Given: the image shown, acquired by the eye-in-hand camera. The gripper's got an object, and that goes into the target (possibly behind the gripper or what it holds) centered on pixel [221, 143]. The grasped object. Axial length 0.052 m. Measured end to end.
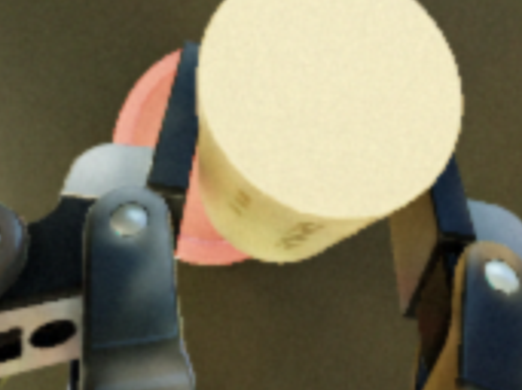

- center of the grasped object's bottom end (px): (279, 170)
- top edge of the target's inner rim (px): (227, 55)
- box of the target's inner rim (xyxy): [130, 55, 306, 243]
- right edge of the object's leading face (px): (358, 171)
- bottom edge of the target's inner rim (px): (215, 244)
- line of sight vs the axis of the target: 13°
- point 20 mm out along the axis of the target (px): (236, 129)
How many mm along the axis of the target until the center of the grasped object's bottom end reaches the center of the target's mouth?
Hard to tell when looking along the axis: probably 13 to 32 mm. A look from the side would help.
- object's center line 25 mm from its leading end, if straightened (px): (309, 153)
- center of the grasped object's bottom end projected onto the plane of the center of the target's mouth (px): (259, 181)
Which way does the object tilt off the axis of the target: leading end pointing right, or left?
right
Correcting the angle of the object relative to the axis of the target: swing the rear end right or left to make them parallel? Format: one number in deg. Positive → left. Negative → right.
-4
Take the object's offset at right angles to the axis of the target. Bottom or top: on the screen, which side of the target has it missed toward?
bottom
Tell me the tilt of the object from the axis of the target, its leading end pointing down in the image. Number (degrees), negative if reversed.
10
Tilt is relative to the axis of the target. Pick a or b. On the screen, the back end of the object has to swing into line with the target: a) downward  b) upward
a
